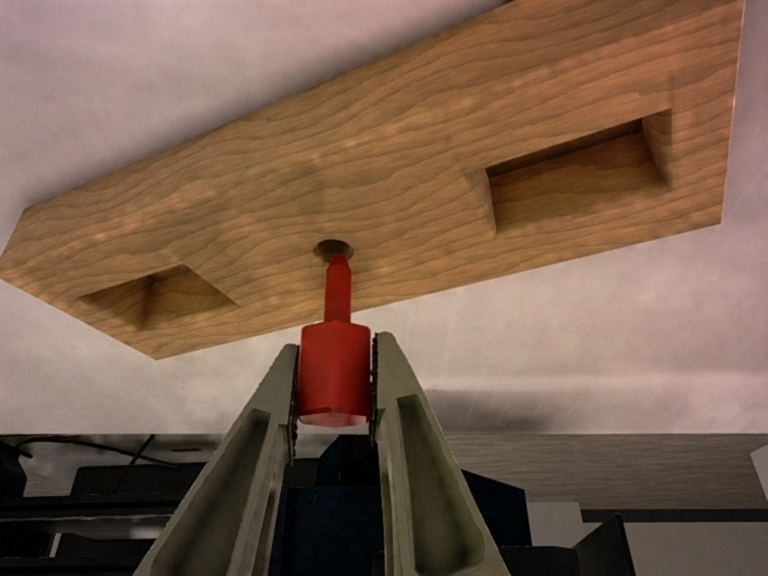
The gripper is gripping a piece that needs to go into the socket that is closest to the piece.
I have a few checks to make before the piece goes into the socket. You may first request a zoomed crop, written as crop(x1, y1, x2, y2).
crop(240, 200, 420, 380)
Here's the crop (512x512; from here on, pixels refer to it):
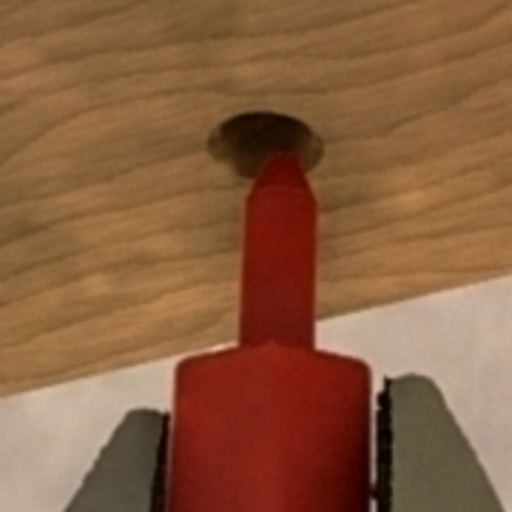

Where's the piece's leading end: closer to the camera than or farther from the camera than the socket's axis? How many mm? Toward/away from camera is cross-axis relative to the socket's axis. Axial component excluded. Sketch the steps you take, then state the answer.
Leading end at (282, 158), socket at (265, 147)
Gap along the axis ≈ 1.2 mm
Pushed straight in, it lands at (283, 148)
Its miss has a component of 0.1 px farther from the camera
Scale that way ≈ 6.31 px/mm
Offset = 0.1 / 6.31 = 0.0 mm
Answer: 0.0 mm

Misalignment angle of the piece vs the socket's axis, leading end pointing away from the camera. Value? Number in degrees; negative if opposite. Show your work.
Leading end at (282, 158)
30 mm back along its center line: (272, 463)
If it were straight, that would be at (267, 446)
The difference has a component of 18.9 px farther from the camera
At about 5.07 px/mm, that's 18.9 / 5.07 = 3.7 mm
Its tail end leans asin(3.7 / 30) = 7° that way, so its leading end points closer to the camera
Answer: -7

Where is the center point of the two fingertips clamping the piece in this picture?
(274, 427)

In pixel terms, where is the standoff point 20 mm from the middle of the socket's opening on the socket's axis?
(254, 330)

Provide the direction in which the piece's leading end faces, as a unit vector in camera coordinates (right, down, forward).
[-0.01, -0.90, 0.44]

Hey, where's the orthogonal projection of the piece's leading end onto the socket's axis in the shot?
(265, 157)
